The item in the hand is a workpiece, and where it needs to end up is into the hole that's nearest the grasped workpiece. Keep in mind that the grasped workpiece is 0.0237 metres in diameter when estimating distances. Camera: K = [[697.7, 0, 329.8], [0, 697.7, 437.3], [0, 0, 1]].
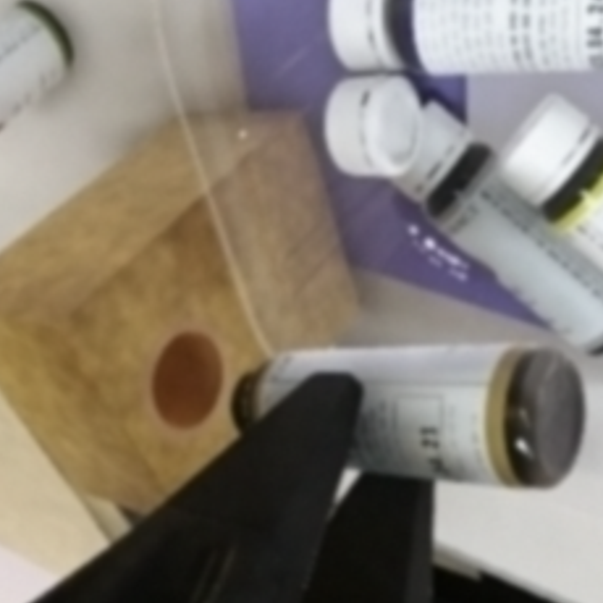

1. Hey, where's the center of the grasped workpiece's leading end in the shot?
(257, 405)
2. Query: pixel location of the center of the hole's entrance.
(189, 381)
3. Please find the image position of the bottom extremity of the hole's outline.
(179, 429)
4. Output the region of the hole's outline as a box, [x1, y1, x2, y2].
[152, 331, 222, 429]
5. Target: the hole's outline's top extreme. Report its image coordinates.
(199, 332)
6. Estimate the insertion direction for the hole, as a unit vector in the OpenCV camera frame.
[-0.84, -0.20, 0.51]
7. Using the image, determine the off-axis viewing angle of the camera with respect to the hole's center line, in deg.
47 degrees
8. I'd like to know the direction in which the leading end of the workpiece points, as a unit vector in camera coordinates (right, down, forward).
[-0.75, -0.06, 0.66]
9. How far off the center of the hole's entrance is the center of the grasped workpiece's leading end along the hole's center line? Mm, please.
35.5 mm
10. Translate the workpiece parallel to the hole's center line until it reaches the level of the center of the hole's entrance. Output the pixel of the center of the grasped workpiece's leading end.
(146, 380)
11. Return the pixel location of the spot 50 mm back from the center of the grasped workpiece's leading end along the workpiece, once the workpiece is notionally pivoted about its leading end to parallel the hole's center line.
(468, 452)
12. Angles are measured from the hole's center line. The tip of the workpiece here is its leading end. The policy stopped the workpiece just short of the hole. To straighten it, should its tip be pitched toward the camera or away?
Its tip should be pitched toward the camera.
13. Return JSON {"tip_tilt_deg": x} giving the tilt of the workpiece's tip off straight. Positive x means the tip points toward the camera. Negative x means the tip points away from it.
{"tip_tilt_deg": -10}
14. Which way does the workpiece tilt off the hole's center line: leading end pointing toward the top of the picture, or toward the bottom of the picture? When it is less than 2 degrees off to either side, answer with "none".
down
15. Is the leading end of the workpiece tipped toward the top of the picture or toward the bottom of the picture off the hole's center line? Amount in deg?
down, 7 degrees
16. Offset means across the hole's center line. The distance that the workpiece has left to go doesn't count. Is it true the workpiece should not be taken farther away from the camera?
No
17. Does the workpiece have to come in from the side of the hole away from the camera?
No
